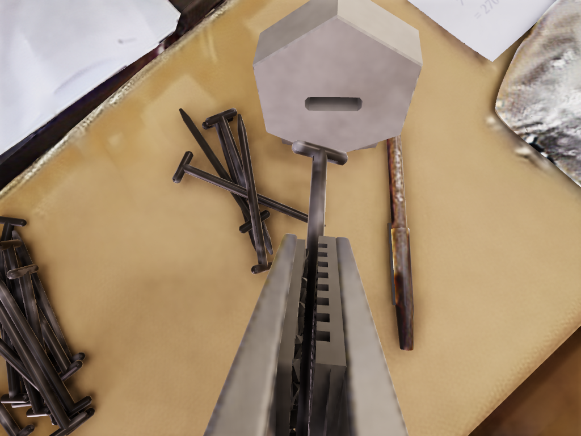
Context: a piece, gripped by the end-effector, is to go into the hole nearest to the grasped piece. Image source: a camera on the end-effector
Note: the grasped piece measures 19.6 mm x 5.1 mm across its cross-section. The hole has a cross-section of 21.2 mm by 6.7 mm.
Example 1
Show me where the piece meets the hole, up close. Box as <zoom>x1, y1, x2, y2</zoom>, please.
<zoom>200, 50, 510, 360</zoom>
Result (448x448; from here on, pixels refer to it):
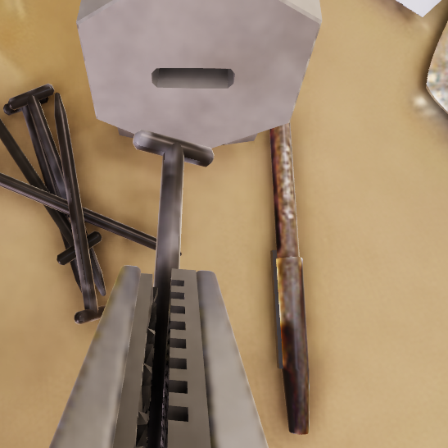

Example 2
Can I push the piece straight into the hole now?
No. Roll the piece 21° anticlockwise, as seen from its tail end. Move the piece 3.5 mm to the right. Then slide it straight in.

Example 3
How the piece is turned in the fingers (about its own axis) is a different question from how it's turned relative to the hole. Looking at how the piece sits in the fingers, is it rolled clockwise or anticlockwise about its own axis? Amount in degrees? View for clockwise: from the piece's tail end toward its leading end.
Clockwise, 18°

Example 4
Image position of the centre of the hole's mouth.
(192,78)

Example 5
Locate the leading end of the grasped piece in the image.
(174,140)

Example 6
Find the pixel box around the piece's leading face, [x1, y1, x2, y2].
[132, 124, 216, 156]

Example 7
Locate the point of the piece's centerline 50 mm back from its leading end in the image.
(162,348)

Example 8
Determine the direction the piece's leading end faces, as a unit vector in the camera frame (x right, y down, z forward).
[0.09, -0.88, 0.46]

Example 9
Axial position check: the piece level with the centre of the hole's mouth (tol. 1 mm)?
No

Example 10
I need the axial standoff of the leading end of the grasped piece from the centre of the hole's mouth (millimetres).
20.8 mm

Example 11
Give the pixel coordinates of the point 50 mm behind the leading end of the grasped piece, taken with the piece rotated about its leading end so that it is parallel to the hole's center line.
(158,348)

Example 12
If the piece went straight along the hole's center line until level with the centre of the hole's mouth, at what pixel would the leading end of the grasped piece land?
(178,77)

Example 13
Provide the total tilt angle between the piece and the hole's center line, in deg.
1°
